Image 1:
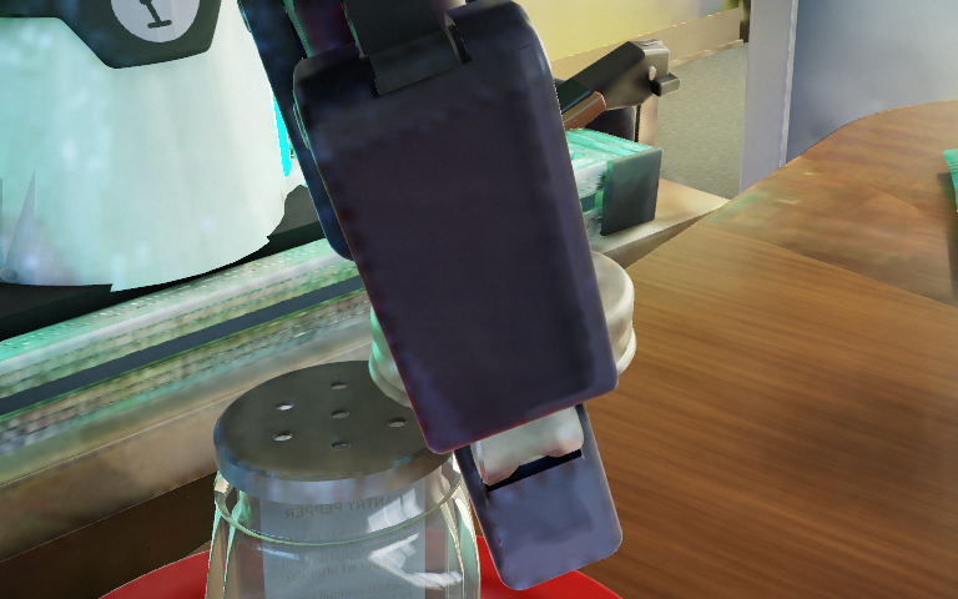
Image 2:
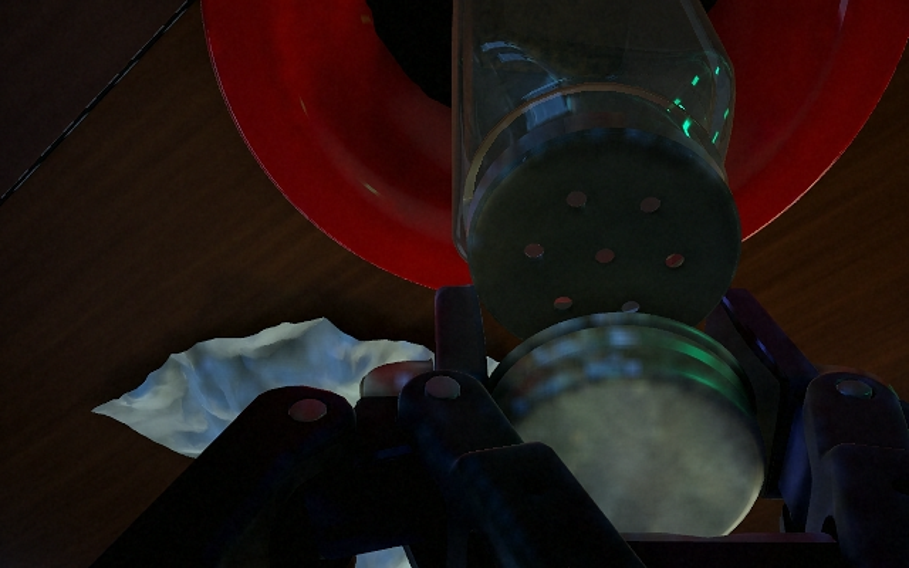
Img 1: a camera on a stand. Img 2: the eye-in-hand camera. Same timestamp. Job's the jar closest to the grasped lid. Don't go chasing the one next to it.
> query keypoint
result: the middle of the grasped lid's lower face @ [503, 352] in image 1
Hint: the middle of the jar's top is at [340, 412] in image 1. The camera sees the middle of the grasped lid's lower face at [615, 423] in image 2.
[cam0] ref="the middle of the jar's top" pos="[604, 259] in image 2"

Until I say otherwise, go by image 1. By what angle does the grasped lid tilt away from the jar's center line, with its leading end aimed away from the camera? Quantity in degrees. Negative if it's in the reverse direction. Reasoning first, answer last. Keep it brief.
Leading end at [503, 352]
10 mm back along its center line: [500, 300]
If it were straight, that would be at [502, 299]
The difference has a component of 0.6 px nearer to the camera
At about 2.41 px/mm, that's 0.6 / 2.41 = 0.2 mm
Its back end leans asin(0.2 / 10) = 1° that way, so its leading end points further from the camera
Answer: 1

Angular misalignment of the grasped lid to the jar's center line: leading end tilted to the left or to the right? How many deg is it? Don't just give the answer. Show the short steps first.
Leading end at [503, 352]
10 mm back along its center line: [500, 300]
If it were straight, that would be at [502, 299]
The difference has a component of 1.7 px to the left
At about 5.83 px/mm, that's 1.7 / 5.83 = 0.3 mm
Its back end leans asin(0.3 / 10) = 2° that way, so its leading end points to the right
Answer: Right, 2°

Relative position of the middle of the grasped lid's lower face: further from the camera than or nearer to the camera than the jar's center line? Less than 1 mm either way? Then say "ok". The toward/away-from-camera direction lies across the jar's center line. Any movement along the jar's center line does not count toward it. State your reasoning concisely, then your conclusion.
Image 1: leading end at [503, 352], jar at [340, 412]
Image 2: leading end at [615, 423], jar at [604, 259]
Let g be the gap along the axis, d the offset away from image 1's camera, and s the offset to the right in image 1
s ≈ 28.3 mm
In image 1 it looks 8.1 mm out along the axis: 0.88 g + 0.48 d - 0.03 s = 8.1
In image 2 it looks -5.2 mm across the axis (right is positive): 0.89 d - 0.45 s = -5.2
Solving: g = 5.6 mm, d = 8.5 mm
Answer: Further

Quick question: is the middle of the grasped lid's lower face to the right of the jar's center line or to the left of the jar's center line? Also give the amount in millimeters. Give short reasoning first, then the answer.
Leading end at [503, 352], jar at [340, 412]
Gap along the axis ≈ 5.7 mm
Pushed straight on, it lands at [503, 381]
Its miss has a component of 164.3 px to the right
Scale that way ≈ 5.8 px/mm
Offset = 164.3 / 5.8 = 28.3 mm
Answer: Right, 28.3 mm

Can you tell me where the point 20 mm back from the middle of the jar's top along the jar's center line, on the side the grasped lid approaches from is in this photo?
[332, 305]

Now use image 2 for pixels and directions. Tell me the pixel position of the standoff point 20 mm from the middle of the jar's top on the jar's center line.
[629, 350]

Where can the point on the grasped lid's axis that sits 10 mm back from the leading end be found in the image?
[625, 470]

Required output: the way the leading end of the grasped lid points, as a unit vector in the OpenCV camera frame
[-0.01, -0.59, 0.81]

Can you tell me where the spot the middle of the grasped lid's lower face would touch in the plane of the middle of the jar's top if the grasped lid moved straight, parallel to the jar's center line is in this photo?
[609, 398]

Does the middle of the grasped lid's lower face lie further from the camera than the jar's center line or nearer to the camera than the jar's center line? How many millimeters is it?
Further, 29.3 mm

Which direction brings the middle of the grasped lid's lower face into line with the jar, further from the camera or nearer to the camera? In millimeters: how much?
Nearer, 29.3 mm
